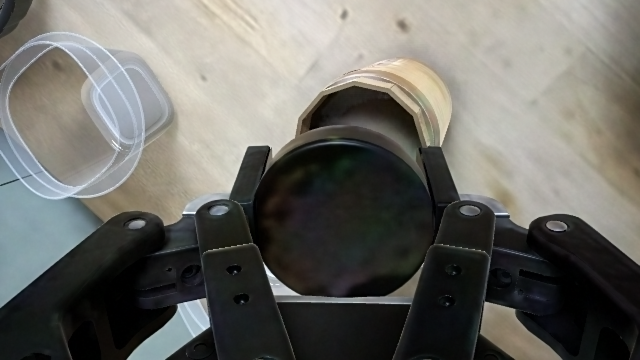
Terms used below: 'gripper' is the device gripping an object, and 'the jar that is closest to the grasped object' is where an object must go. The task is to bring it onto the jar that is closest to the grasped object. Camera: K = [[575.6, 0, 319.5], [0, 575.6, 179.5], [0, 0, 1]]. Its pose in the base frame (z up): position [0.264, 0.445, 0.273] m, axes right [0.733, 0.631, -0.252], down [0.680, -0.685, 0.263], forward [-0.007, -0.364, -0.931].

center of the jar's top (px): [358, 149]
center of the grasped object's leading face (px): [343, 205]
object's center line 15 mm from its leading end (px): [341, 229]
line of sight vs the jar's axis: 17 deg
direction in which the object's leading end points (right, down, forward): [0.07, -0.38, 0.92]
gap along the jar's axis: 20.5 mm
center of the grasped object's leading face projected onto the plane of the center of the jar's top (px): [357, 185]
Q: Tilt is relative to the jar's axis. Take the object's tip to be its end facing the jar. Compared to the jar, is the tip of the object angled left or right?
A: Left.
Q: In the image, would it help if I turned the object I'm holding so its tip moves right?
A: Yes
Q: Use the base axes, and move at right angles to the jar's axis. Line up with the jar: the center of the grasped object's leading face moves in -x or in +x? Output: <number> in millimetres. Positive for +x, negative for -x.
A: -7.6
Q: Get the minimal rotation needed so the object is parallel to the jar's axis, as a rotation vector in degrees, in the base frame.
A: [2, -12, 0]
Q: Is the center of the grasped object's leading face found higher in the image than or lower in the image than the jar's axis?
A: lower
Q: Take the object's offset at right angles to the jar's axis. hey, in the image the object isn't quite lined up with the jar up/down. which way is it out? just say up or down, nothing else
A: down
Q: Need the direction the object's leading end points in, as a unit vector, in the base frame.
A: [-0.21, -0.03, -0.98]
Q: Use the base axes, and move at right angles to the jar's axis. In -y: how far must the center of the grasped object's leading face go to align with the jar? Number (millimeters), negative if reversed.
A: -9.1
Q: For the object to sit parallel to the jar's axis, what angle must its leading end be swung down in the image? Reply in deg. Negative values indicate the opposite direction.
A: 6
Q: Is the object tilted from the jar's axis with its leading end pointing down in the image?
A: no
